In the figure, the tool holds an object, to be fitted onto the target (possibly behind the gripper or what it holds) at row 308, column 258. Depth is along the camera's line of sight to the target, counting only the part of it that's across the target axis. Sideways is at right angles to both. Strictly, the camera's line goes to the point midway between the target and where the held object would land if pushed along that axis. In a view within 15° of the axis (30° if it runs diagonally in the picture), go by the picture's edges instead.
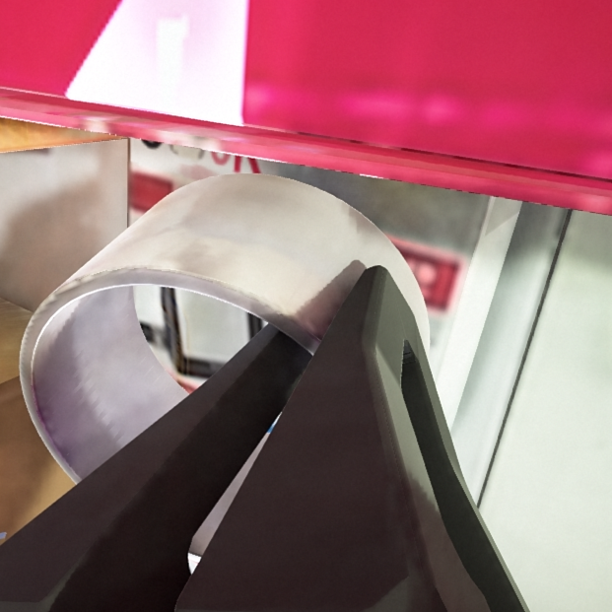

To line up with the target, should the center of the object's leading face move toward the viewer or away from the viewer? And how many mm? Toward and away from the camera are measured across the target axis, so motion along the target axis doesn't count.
away, 12 mm
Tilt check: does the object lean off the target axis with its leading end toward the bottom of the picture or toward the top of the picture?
up
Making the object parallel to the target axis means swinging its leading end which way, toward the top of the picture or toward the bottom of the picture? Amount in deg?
down, 18.2 deg
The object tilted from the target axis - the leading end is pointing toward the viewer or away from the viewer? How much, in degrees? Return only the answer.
away, 4.2 deg
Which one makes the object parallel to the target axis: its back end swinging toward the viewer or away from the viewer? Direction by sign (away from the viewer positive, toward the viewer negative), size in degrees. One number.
+4.2
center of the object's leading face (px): [264, 326]
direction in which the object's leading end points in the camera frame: [0.36, -0.56, 0.74]
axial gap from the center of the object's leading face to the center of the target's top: 17 mm
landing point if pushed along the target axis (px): [297, 307]
